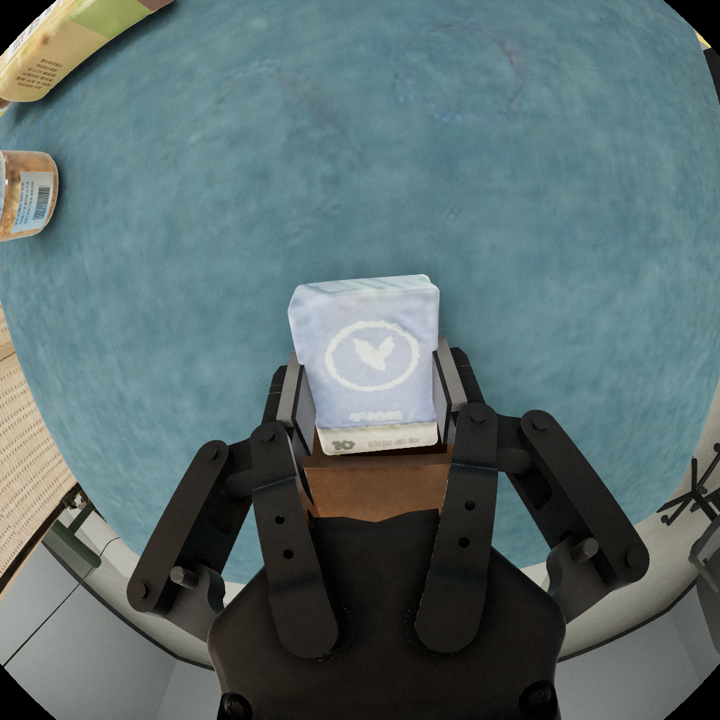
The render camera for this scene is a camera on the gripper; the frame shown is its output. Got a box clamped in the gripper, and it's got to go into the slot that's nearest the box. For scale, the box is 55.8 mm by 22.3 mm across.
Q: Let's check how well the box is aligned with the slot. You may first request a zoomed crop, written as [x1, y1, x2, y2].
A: [210, 230, 480, 500]
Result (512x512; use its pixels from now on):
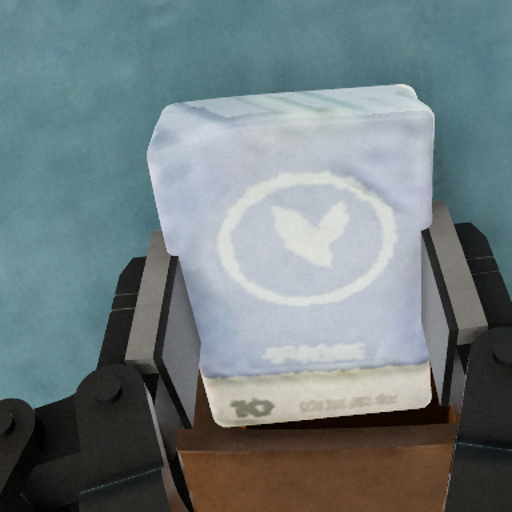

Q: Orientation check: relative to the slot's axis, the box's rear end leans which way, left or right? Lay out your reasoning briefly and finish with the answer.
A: Leading end at (318, 393)
50 mm back along its center line: (298, 220)
If it were straight, that would be at (309, 204)
The difference has a component of 10.7 px left
At about 4.71 px/mm, that's 10.7 / 4.71 = 2.3 mm
Its rear end leans asin(2.3 / 50) = 3° that way, so its leading end points right
Answer: left

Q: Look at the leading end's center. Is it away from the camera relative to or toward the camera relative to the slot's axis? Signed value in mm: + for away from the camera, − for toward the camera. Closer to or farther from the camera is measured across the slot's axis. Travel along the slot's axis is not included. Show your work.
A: Leading end at (318, 393), slot at (348, 396)
Gap along the axis ≈ 3.9 mm
Pushed straight in, it lands at (319, 405)
Its miss has a component of 7.8 px toward the camera
Scale that way ≈ 2.29 px/mm
Offset = 7.8 / 2.29 = 3.4 mm
Answer: -3.4

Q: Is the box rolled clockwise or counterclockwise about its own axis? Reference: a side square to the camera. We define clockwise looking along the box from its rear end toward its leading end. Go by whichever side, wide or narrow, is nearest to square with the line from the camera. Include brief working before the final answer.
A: Across its leading end, its midline runs from (215, 401) to (423, 382)
Square to the camera, that would run from (214, 404) to (422, 379)
So it's rolled about 2° clockwise
Answer: clockwise

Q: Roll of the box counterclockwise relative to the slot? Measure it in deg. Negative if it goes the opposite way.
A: 2

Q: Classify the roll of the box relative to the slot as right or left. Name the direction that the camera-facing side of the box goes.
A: right

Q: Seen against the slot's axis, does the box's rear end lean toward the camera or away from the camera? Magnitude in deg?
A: 9° toward

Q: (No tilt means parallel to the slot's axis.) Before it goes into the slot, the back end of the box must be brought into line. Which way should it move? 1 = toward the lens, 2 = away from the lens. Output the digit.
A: 2

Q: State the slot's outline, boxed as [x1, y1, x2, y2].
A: [237, 364, 466, 429]

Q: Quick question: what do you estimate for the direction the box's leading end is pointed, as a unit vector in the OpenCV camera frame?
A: [0.12, 0.85, 0.51]
